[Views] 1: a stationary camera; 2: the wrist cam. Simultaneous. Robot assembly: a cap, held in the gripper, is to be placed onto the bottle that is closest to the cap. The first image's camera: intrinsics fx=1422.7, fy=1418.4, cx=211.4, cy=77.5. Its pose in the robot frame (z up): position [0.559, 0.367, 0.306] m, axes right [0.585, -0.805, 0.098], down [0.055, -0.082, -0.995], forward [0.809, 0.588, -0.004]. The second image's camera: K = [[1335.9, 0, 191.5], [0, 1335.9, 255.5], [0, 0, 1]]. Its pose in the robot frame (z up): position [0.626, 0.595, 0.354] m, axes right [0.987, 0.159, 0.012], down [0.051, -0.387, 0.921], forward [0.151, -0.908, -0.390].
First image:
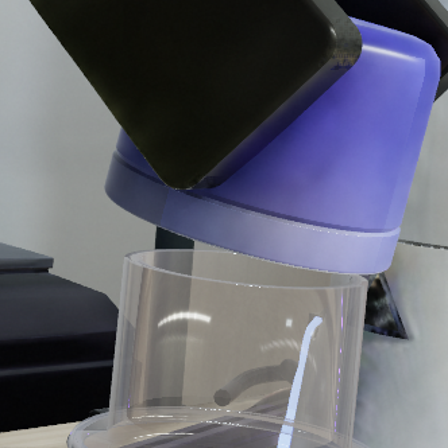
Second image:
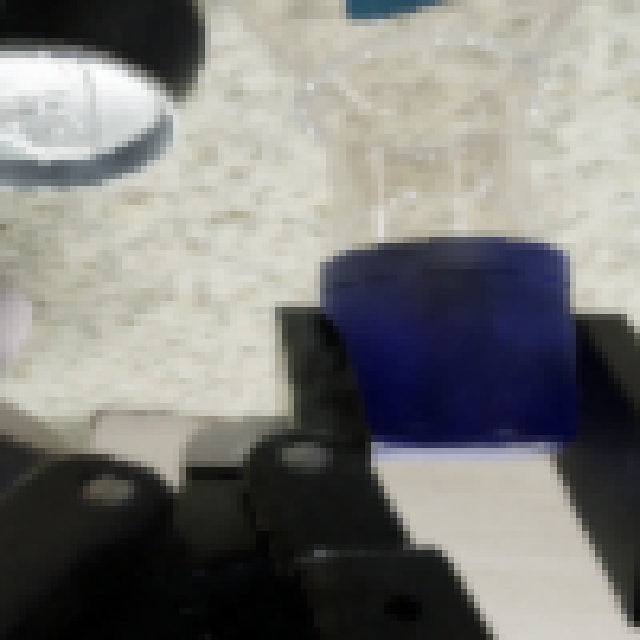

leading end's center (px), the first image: (246, 225)
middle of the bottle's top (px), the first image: (245, 268)
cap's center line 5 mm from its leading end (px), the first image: (258, 180)
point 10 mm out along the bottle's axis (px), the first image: (255, 172)
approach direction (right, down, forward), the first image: [-0.10, 1.00, 0.00]
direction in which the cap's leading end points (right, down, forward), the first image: [-0.26, 0.96, 0.09]
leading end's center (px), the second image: (442, 263)
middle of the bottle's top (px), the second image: (433, 234)
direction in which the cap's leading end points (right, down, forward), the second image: [-0.01, -0.98, 0.22]
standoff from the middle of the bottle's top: 4.3 mm
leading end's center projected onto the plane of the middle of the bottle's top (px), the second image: (439, 232)
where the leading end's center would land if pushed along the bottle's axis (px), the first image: (242, 266)
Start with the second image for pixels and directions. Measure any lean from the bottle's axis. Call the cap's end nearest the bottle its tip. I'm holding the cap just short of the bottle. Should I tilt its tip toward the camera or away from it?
Away from the camera.
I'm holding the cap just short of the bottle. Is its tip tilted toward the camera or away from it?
Toward the camera.
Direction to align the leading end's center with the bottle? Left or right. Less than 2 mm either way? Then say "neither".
neither
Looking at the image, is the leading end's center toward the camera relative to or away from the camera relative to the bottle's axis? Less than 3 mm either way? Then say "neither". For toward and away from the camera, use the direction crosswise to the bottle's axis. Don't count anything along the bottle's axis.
neither
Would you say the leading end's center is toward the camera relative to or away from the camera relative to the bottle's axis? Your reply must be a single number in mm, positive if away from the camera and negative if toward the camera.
-0.5
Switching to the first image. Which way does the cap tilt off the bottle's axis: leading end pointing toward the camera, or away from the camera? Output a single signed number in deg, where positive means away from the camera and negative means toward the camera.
5
